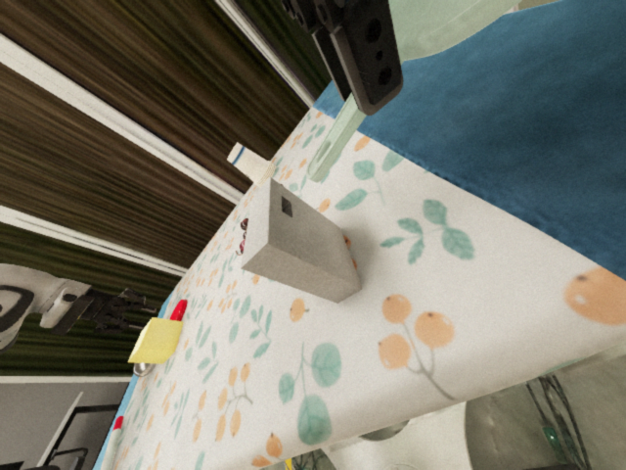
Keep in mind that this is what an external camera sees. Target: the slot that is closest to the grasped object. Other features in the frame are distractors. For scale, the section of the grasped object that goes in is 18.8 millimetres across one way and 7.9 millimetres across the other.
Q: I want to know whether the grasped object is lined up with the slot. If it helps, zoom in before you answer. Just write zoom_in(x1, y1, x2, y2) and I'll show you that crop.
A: zoom_in(210, 80, 390, 260)
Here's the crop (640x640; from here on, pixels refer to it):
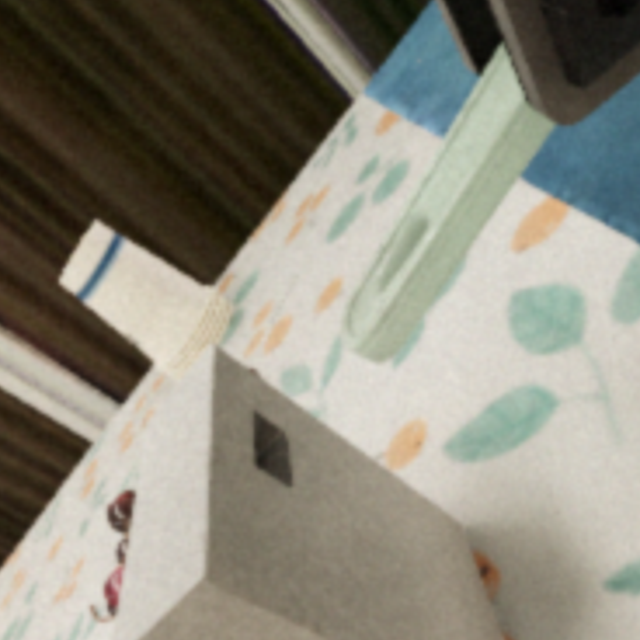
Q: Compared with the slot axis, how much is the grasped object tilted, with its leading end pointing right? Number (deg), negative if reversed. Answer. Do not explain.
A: 10.0
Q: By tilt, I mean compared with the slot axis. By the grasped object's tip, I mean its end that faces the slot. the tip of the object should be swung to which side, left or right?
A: left
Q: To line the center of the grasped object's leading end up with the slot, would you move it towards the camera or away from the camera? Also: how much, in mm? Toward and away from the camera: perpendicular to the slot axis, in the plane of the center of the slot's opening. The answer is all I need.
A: 3.7 mm towards
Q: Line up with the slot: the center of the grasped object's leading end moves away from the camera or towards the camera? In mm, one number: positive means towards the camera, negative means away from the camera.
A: 3.7
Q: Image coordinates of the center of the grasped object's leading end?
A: [357, 347]
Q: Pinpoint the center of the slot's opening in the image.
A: [272, 448]
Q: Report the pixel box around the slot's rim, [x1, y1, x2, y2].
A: [252, 409, 293, 490]
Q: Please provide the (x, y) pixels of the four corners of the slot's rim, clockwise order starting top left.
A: [252, 409], [287, 433], [293, 490], [255, 465]
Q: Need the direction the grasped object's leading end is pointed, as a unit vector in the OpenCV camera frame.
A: [-0.54, 0.65, 0.53]
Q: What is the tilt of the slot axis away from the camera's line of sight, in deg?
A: 65.0
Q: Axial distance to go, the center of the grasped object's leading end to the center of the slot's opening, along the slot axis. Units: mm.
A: 27.7 mm
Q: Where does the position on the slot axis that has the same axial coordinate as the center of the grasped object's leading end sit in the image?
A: [361, 357]
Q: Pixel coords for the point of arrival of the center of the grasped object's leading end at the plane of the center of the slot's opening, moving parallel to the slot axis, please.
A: [271, 437]
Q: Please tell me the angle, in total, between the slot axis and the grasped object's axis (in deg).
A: 11.3
